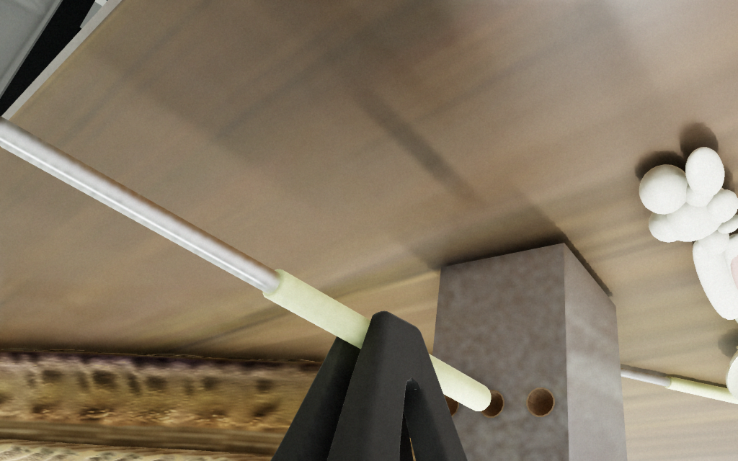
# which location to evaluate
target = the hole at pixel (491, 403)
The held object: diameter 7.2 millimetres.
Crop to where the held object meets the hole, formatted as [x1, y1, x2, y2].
[450, 301, 610, 461]
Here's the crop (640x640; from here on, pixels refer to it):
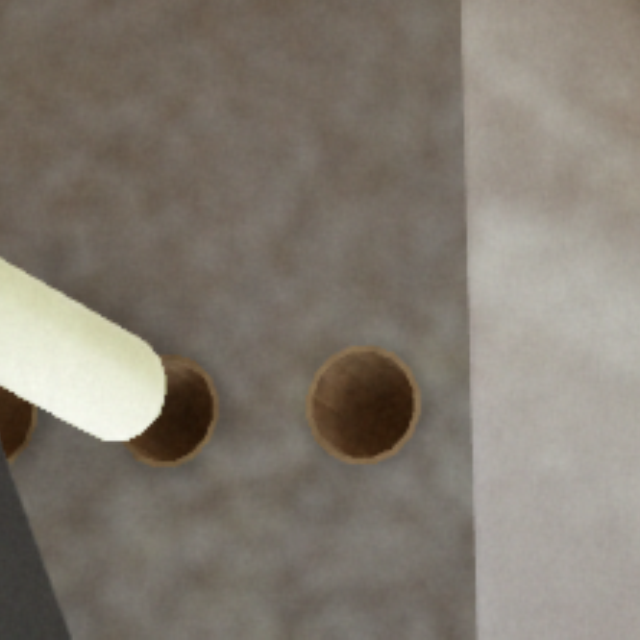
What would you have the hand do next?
Shift the held object 10 mm away from the camera. Then slide it straight in.
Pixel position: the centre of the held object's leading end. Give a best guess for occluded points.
[133, 396]
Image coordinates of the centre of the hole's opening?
[166, 410]
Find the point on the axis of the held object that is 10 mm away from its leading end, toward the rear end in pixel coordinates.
[57, 354]
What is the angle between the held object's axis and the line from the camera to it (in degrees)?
33.7
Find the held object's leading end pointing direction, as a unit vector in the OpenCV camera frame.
[0.63, 0.47, 0.62]
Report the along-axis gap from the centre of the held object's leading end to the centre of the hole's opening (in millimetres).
21
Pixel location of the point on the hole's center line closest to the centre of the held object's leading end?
[32, 326]
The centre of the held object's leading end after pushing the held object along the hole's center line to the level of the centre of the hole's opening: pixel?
[265, 478]
